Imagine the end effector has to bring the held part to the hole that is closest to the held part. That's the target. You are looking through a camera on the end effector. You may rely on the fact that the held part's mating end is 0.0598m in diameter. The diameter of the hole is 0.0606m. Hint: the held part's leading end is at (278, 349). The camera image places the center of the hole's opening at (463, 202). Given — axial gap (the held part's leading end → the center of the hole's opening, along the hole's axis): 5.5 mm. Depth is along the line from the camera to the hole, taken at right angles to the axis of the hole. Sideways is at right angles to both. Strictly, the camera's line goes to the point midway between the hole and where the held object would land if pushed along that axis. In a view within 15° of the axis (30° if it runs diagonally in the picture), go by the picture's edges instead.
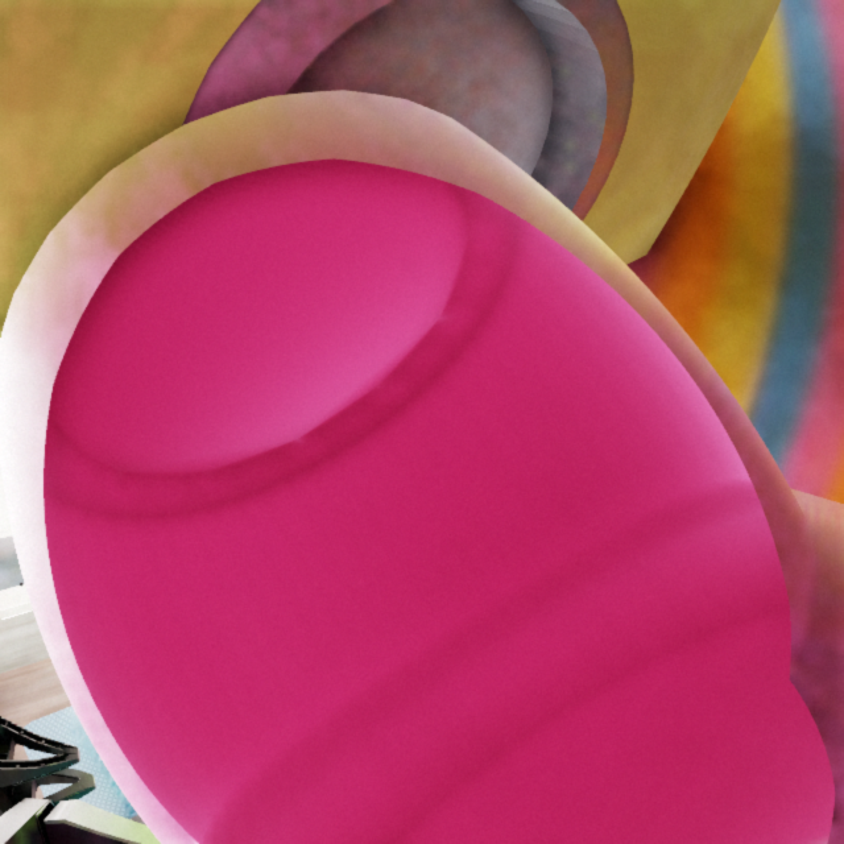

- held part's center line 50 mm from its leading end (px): (537, 743)
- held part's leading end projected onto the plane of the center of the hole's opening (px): (260, 319)
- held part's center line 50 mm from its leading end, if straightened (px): (562, 742)
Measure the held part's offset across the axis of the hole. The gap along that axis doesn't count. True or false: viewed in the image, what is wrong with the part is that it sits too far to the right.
False
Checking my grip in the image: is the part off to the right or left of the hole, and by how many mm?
Left, 29 mm
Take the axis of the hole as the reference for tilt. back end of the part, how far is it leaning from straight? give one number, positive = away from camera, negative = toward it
+2°
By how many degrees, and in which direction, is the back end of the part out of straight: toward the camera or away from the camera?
2°, away from the camera
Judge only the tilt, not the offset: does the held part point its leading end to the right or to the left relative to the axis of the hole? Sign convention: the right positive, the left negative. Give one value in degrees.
3
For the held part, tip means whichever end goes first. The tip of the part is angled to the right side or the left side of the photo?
It is angled to the right side.
